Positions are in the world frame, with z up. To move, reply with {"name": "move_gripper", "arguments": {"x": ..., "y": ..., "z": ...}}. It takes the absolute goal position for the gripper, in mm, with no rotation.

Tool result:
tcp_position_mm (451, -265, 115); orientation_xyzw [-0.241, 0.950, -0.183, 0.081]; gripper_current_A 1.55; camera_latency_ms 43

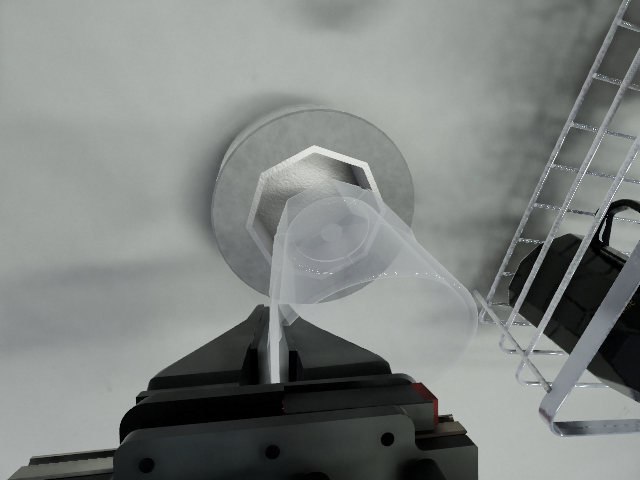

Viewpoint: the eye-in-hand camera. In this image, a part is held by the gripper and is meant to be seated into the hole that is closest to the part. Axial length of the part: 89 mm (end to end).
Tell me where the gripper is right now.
(451, -265, 115)
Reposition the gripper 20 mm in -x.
{"name": "move_gripper", "arguments": {"x": 431, "y": -265, "z": 115}}
